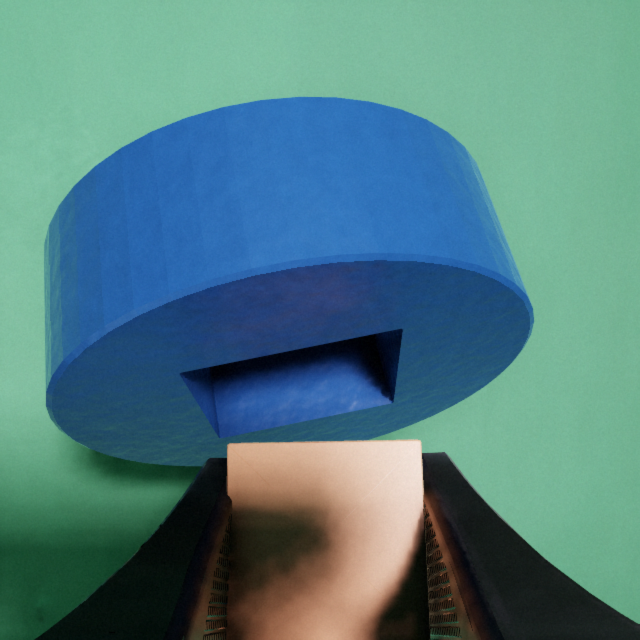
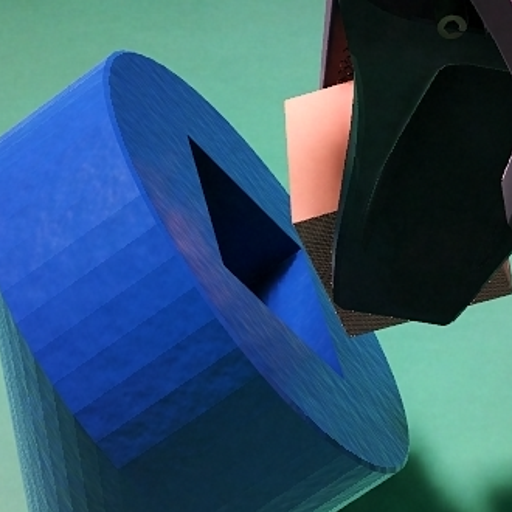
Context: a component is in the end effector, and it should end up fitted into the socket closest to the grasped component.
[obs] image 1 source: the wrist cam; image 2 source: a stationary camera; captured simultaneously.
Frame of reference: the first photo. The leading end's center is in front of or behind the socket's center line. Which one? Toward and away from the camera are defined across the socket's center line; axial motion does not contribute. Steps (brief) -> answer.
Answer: The first photo: leading end at (326, 443), socket at (300, 390)
The second photo: leading end at (315, 219), socket at (265, 256)
Let g be the gap along the axis, d the offset away from the first photo's camera, and s the offset to the right in the first photo
s ≈ 2.7 mm
In the first photo it looks 10.2 mm out along the axis: 0.93 g + 0.36 d = 10.2
In the second photo it looks -0.3 mm across the axis (down is positive): 0.78 d - 0.62 s = -0.3
Solving: g = 10.3 mm, d = 1.8 mm
=> behind
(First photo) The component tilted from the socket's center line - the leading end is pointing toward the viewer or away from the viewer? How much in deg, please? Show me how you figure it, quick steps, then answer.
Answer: If it were straight, the component would be seen about 73° from end-on
It's seen about 89° from end-on
Its rear end leans 89 - 73 = 16° away from the viewer, so its leading end points toward the viewer
=> toward, 16°
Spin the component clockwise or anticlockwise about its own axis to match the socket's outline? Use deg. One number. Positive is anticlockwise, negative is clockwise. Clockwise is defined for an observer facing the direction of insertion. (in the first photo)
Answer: -1
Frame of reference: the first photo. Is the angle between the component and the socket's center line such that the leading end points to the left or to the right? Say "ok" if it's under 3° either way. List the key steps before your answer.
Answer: Leading end at (326, 443)
20 mm back along its center line: (328, 561)
If it were straight, that would be at (350, 558)
The difference has a component of 21.6 px to the left
At about 5.93 px/mm, that's 21.6 / 5.93 = 3.6 mm
Its rear end leans asin(3.6 / 20) = 10° that way, so its leading end points to the right
=> right
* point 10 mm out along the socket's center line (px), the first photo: (310, 442)
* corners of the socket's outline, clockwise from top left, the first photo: (178, 373), (403, 328), (393, 403), (219, 438)
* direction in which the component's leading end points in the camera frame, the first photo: [-0.02, -0.98, 0.20]
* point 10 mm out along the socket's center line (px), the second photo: (312, 223)
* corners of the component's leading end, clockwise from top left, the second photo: (283, 99), (337, 215), (348, 339), (291, 223)
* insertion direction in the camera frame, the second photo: [-0.80, 0.55, 0.26]
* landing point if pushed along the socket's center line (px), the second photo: (268, 252)
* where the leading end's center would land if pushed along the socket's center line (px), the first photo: (315, 390)
